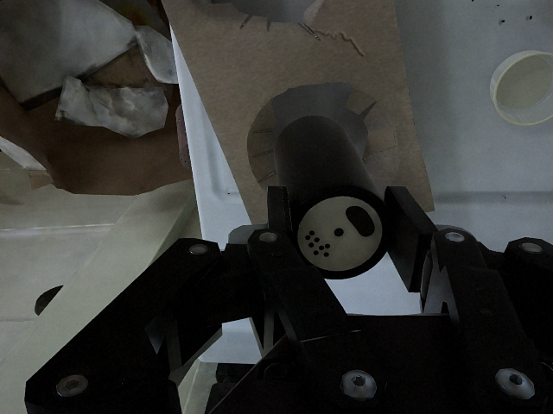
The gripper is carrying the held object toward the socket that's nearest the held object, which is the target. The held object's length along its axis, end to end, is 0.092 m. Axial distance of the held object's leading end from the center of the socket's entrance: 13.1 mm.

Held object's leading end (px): (312,152)
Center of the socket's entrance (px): (322,152)
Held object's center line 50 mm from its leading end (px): (324,189)
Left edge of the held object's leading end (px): (273,151)
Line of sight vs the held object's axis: 19°
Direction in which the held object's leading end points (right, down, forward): [-0.03, -0.42, 0.91]
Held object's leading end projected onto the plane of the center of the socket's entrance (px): (313,143)
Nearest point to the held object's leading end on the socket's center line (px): (321,162)
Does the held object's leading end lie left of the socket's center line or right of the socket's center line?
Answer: Left
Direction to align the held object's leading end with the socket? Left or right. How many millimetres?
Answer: Right, 5.2 mm
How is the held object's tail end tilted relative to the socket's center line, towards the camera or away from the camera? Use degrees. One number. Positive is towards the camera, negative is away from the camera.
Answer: 5
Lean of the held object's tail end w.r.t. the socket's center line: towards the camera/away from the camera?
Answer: Towards
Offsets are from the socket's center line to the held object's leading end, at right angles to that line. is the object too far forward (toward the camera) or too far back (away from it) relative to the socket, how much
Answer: too far forward, 5.2 mm
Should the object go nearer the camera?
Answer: No
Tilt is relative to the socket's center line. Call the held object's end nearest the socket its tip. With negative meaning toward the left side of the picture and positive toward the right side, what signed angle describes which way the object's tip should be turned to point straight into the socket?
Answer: +8°
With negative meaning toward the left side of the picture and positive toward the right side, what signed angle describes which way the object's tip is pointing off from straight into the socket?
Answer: -8°
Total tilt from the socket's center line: 9°
